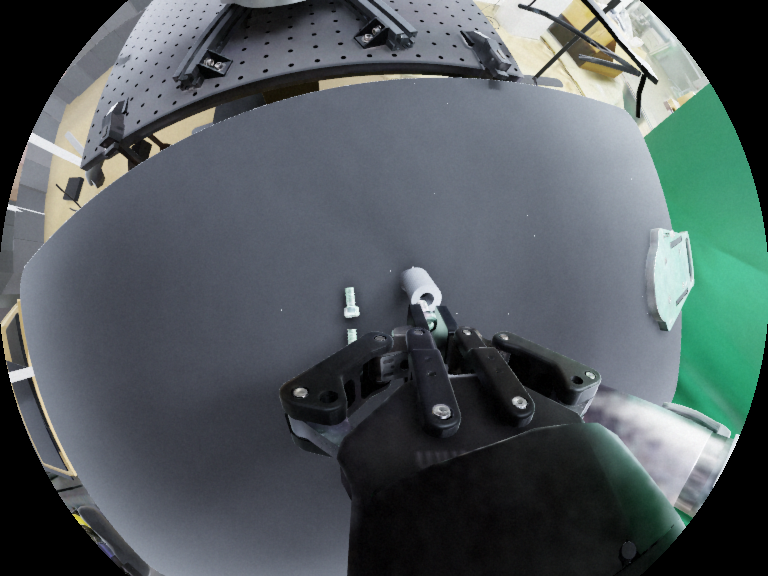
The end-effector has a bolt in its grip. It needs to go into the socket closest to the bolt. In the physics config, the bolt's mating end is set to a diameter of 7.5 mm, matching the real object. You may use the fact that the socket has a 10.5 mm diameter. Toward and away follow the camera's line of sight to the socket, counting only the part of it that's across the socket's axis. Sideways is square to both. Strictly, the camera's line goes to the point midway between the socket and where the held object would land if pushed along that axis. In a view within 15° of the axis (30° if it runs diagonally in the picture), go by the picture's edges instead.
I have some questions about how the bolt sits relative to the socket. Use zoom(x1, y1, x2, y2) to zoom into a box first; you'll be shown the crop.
zoom(370, 270, 470, 370)
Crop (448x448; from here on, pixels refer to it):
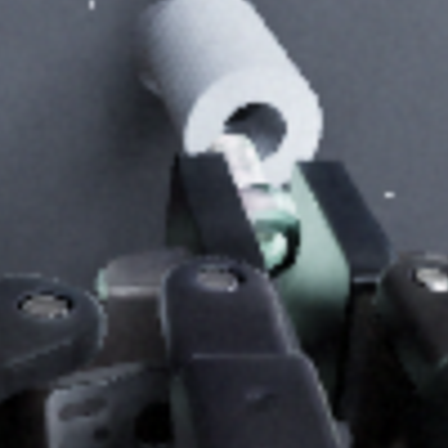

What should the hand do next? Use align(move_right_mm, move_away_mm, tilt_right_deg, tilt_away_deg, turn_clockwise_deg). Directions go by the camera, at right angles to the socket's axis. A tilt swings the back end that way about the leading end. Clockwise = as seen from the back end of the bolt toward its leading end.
align(4.9, 0.4, 4, -4, 0)

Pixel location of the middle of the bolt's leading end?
(229, 154)

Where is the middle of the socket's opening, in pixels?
(254, 132)

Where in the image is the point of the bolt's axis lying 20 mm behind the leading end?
(257, 232)

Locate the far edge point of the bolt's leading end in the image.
(239, 172)

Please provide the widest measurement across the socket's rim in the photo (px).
68 px

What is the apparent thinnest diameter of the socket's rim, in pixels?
59 px

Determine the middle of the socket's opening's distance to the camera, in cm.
18.5 cm

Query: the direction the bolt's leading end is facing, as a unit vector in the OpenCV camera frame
[-0.08, -0.49, 0.87]

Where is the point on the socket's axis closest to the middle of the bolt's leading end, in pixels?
(259, 141)

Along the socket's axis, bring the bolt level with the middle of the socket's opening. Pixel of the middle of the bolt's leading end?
(225, 145)
